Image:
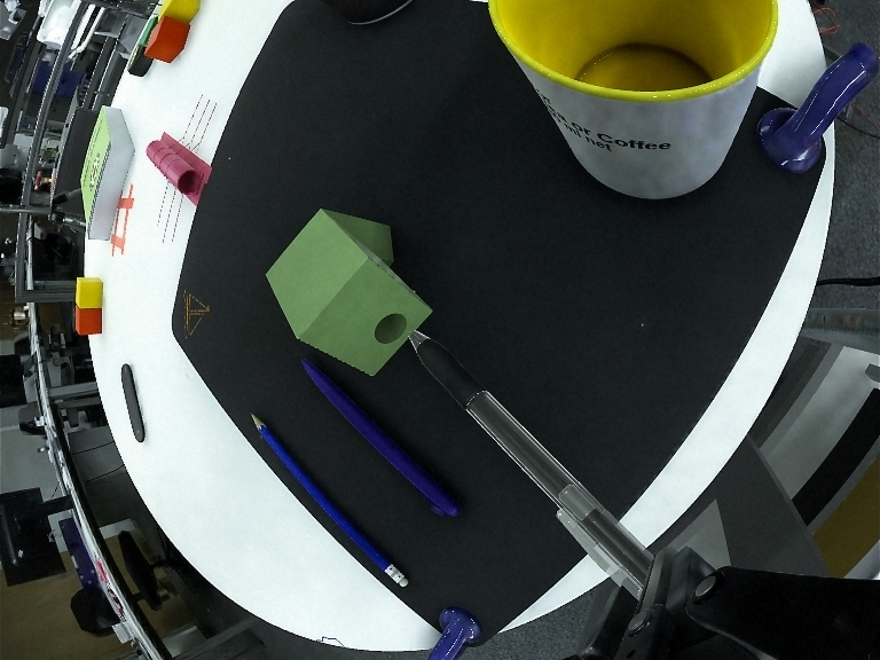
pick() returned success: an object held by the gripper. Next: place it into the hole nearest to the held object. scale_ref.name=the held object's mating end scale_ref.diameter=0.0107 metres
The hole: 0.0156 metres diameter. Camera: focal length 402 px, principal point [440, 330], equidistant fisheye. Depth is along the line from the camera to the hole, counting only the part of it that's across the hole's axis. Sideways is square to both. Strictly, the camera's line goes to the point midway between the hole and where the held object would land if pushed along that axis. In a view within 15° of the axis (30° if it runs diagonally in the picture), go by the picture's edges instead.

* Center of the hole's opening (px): [390, 328]
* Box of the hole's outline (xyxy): [374, 313, 406, 343]
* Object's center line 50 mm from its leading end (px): [495, 420]
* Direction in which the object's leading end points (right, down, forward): [-0.60, -0.59, 0.55]
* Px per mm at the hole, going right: 2.3
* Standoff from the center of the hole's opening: 13.7 mm
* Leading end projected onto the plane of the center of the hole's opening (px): [395, 314]

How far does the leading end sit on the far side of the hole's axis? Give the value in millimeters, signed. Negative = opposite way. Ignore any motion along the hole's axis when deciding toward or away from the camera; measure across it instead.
-4.6

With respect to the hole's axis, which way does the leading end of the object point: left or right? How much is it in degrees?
Left, 1°

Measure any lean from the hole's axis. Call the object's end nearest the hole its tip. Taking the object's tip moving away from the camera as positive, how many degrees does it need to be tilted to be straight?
5°

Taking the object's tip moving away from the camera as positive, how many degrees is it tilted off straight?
-5°
